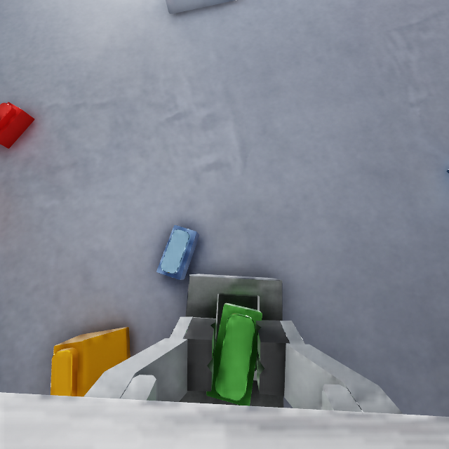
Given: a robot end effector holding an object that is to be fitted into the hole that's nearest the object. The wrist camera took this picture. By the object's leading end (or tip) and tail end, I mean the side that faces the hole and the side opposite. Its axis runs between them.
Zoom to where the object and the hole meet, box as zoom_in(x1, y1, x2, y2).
zoom_in(150, 250, 330, 430)
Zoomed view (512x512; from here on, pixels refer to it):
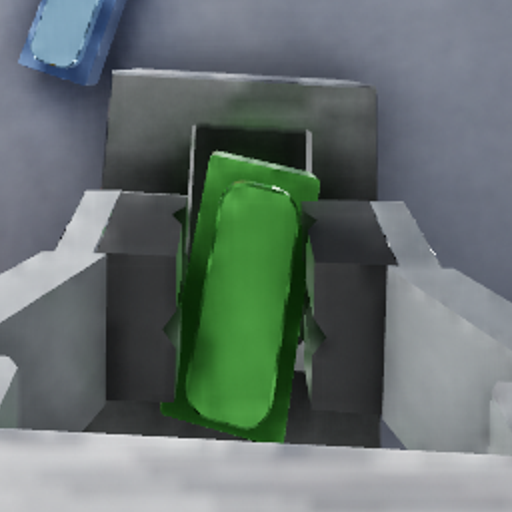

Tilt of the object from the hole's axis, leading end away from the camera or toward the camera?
away

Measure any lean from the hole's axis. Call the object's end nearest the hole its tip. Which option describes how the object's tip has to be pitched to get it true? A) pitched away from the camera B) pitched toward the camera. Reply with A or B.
B

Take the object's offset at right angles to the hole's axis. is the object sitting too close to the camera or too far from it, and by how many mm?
too far from the camera, 1.7 mm

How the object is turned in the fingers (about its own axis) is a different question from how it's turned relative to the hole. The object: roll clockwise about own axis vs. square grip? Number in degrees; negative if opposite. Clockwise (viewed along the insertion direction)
+10

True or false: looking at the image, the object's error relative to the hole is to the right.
False

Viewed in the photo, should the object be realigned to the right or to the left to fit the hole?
Right

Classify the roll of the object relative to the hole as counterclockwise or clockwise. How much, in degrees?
clockwise, 9°

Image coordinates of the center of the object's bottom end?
(243,272)

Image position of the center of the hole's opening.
(248,241)

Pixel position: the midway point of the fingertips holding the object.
(241,238)

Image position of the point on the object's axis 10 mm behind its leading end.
(244,290)

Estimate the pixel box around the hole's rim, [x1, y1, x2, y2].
[178, 123, 312, 371]

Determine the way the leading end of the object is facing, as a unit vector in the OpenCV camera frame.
[0.04, 0.33, 0.94]

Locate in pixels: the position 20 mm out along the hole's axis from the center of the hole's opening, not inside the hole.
(250,288)

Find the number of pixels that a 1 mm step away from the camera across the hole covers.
6.6

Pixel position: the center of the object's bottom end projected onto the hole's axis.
(248,259)

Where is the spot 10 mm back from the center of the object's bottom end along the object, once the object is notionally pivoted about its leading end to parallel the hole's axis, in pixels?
(244,299)

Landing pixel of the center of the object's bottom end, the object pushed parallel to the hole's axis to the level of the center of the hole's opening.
(242,253)
